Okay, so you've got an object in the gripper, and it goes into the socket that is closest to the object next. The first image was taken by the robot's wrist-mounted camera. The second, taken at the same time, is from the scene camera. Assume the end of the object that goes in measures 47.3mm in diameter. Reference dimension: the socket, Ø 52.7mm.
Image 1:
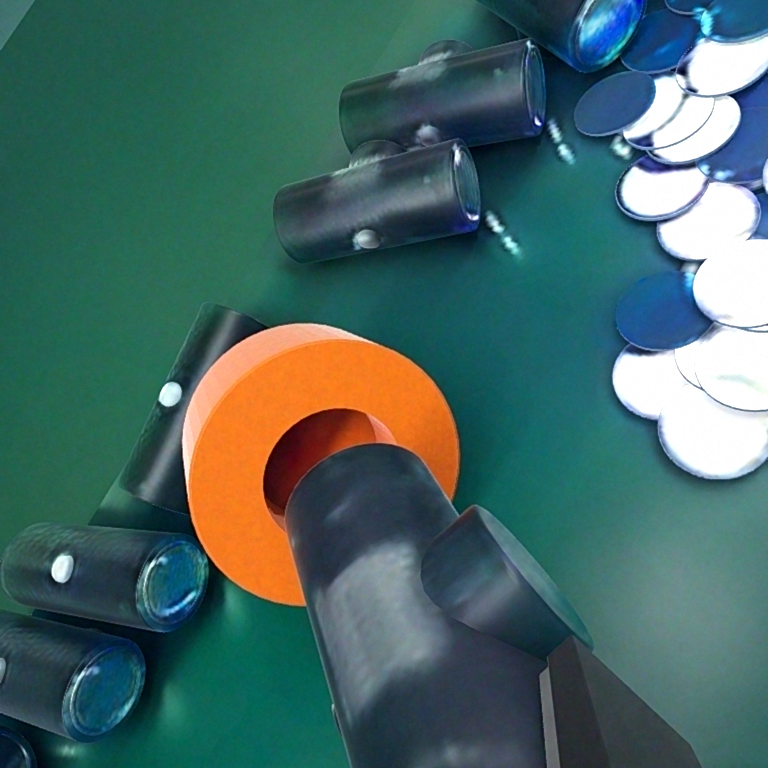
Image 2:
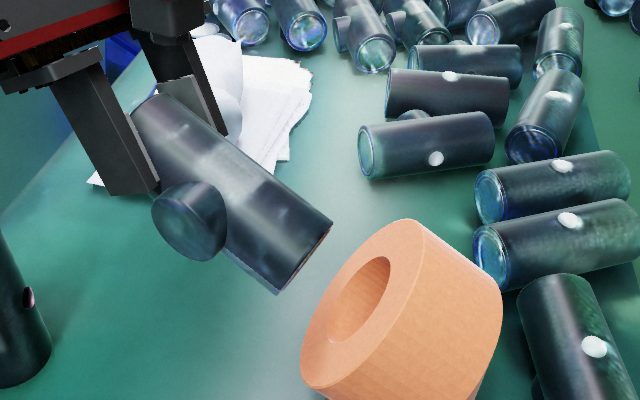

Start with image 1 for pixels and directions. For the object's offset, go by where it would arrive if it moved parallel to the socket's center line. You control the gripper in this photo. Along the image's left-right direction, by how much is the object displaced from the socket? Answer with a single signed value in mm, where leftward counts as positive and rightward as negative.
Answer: +2 mm
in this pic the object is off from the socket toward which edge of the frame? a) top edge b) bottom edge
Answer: a
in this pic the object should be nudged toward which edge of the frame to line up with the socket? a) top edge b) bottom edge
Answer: b
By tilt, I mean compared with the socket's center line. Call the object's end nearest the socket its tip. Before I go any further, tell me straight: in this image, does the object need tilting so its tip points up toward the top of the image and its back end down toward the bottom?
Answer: No
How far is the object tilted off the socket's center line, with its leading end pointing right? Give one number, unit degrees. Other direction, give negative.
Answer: 1
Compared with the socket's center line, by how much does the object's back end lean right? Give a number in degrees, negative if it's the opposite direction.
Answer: -1
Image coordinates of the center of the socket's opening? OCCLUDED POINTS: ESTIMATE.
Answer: x=335, y=478
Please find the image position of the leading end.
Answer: x=360, y=504
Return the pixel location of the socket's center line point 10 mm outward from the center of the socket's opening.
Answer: x=343, y=487
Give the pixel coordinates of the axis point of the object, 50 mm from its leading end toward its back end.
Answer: x=421, y=639
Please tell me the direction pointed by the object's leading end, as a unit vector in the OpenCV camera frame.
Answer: [-0.32, -0.48, 0.82]
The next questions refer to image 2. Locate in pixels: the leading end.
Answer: x=306, y=260
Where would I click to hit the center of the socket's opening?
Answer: x=357, y=298
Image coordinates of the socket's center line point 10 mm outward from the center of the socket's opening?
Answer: x=342, y=288
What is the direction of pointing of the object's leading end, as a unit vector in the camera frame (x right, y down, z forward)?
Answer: [0.79, 0.61, -0.06]
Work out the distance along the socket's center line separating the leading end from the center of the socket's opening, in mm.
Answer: 36 mm
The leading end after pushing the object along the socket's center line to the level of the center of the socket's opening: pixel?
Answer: x=362, y=298
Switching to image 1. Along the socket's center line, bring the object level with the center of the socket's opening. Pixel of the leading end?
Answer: x=329, y=465
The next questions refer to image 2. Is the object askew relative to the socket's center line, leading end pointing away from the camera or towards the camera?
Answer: Towards
